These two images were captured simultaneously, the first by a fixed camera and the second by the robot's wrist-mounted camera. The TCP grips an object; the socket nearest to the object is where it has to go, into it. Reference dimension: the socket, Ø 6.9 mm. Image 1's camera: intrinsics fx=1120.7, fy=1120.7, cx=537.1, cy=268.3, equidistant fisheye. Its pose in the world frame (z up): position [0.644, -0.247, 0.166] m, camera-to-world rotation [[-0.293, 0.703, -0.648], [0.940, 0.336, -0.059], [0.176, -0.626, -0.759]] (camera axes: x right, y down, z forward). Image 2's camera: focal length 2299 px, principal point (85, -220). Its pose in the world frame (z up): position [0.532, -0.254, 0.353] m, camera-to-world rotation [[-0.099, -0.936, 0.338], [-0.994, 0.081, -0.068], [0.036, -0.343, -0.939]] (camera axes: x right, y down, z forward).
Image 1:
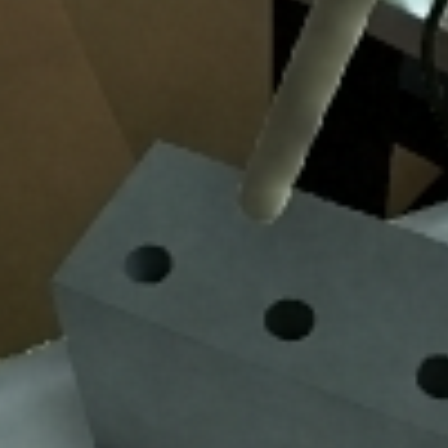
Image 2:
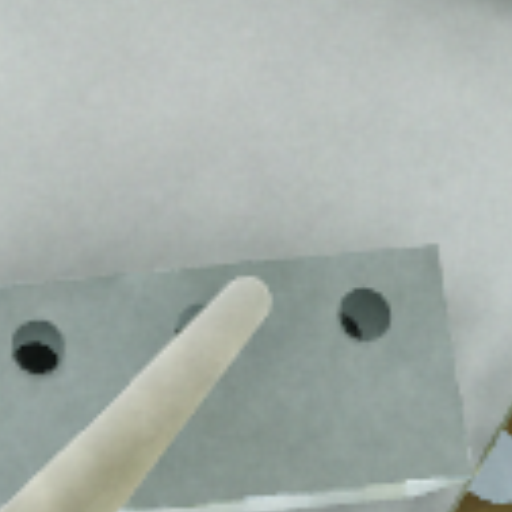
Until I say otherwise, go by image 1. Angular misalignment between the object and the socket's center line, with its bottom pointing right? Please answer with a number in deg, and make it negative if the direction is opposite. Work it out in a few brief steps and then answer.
Bottom at (255, 210)
20 mm back along its center line: (310, 79)
If it were straight, that would be at (254, 83)
The difference has a component of 56.3 px right
At about 9.41 px/mm, that's 56.3 / 9.41 = 6.0 mm
Its top leans asin(6.0 / 20) = 17° that way, so its bottom points left
So: -17
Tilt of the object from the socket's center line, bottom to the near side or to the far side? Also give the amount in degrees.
5 degrees to the near side
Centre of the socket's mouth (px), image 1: (289, 319)
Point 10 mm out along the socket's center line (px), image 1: (290, 271)
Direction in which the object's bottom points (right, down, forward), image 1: [-0.44, 0.67, 0.60]
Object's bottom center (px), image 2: (248, 299)
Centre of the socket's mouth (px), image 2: (202, 330)
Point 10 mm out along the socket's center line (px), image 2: (208, 321)
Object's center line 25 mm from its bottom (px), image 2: (225, 324)
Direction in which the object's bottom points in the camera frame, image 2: [0.17, 0.11, 0.98]
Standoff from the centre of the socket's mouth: 20.3 mm
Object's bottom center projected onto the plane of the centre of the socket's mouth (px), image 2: (232, 319)
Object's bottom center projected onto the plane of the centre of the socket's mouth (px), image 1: (258, 313)
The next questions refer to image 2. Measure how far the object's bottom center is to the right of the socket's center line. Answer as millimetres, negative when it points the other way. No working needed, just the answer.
4.0
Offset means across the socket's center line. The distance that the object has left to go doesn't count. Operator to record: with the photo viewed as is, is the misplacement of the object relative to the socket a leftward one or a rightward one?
Rightward
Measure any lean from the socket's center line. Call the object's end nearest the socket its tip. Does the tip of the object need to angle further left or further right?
Further left
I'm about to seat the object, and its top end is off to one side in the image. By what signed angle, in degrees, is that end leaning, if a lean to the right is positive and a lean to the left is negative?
-12°
